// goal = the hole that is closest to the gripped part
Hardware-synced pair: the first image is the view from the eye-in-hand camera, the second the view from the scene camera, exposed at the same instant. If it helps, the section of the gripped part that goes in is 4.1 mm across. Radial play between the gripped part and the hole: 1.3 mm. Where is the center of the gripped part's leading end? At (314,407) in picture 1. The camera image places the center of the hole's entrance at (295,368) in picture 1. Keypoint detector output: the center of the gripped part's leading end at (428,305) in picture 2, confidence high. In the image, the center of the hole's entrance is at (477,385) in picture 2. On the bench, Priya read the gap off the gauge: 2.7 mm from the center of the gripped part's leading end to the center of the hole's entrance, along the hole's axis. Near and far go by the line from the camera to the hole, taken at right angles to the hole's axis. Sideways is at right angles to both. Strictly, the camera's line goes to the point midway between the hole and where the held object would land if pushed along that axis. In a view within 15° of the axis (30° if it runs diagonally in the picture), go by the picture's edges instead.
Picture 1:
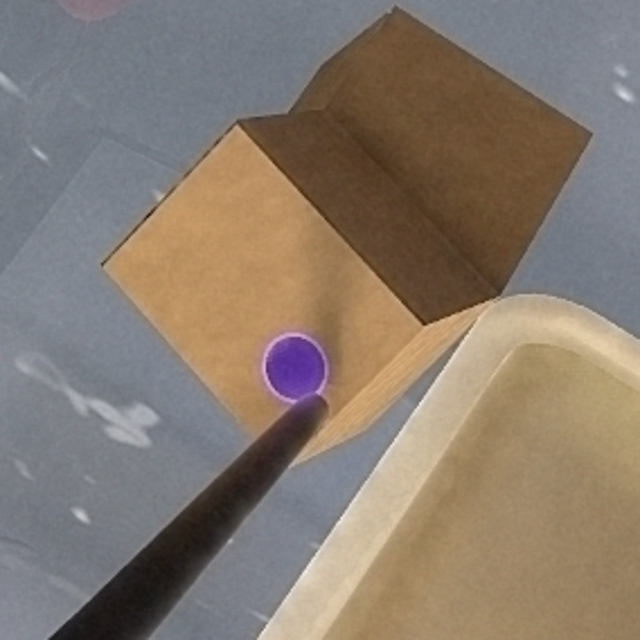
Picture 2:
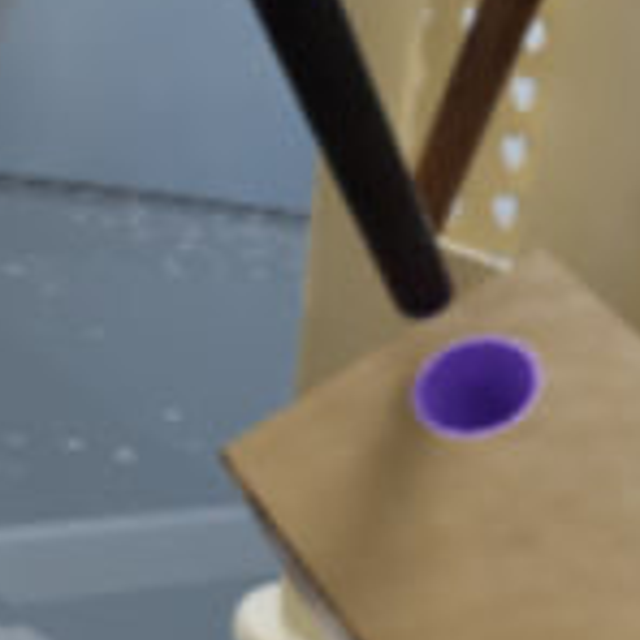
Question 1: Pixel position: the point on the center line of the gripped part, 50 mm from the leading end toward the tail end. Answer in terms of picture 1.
(188,544)
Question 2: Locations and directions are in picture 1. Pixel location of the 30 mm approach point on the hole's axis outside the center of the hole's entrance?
(189,409)
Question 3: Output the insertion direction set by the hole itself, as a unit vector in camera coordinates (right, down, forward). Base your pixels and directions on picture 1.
[0.39, 0.05, 0.92]
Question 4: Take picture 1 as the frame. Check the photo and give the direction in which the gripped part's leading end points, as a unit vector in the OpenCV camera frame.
[0.28, -0.03, 0.96]
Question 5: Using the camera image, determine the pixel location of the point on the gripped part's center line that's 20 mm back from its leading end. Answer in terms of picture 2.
(303,14)
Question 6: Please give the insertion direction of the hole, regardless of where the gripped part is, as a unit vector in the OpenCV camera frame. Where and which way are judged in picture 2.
[0.14, 0.60, 0.79]
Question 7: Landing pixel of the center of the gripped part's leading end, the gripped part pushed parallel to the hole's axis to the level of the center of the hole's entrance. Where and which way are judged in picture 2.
(439,336)
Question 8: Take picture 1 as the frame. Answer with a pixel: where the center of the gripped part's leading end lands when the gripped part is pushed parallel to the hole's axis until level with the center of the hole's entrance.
(322,404)
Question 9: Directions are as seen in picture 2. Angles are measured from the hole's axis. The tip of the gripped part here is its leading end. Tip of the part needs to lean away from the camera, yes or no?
Yes
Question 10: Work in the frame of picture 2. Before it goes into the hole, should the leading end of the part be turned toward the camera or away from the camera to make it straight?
away
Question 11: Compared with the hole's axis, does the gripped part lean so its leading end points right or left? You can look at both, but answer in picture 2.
Right
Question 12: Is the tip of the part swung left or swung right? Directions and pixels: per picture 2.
It's swung right.
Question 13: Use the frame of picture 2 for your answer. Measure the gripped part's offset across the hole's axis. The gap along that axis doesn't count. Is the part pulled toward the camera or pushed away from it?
pushed
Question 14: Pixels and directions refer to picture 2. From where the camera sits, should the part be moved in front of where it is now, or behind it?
in front
